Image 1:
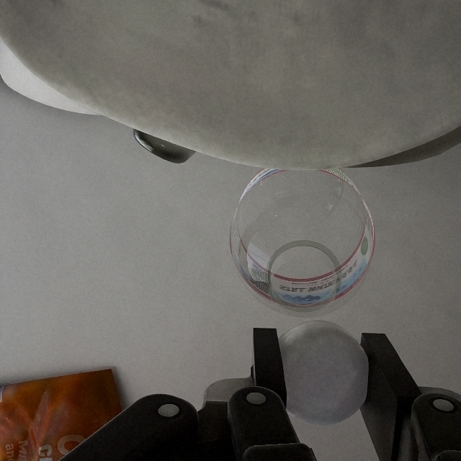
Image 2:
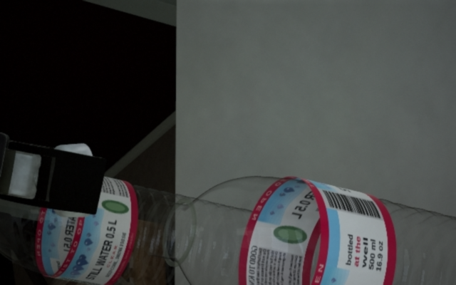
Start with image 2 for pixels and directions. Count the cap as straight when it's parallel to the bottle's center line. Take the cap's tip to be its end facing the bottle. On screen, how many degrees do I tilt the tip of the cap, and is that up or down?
14°, down
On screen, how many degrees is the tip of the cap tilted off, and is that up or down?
14°, up
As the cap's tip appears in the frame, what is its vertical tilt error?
Tip tilted up
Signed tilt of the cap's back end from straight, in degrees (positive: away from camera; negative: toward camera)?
+5°
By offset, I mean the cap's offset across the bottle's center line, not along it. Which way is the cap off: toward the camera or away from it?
Away from the camera, 3.6 mm.
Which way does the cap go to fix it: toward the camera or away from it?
Toward the camera, 3.6 mm.
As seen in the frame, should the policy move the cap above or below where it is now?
Below
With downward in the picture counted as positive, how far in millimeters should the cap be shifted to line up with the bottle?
+12.6 mm
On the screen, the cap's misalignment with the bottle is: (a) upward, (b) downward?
(a) upward
